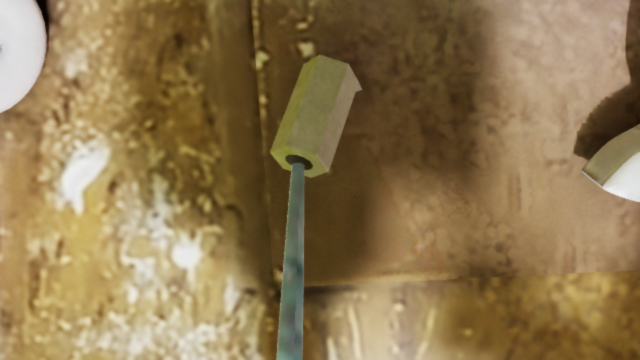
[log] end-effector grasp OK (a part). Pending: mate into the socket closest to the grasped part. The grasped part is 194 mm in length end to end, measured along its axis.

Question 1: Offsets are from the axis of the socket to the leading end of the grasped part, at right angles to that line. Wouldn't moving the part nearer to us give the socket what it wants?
No
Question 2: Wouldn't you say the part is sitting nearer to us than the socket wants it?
Yes
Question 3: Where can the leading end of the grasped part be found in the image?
(298, 165)
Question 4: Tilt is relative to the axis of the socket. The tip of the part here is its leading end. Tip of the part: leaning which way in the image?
Left
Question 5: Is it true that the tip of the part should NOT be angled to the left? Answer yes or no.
yes
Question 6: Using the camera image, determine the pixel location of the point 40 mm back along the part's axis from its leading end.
(291, 306)
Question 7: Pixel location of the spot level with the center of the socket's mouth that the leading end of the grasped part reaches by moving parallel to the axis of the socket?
(300, 159)
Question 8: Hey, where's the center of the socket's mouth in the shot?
(299, 162)
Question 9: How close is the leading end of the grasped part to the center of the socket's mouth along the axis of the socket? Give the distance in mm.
2.1 mm
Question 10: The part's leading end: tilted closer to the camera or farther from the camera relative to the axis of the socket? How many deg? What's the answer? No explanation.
farther, 6.7°
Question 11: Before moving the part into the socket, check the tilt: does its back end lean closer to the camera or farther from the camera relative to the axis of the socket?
closer
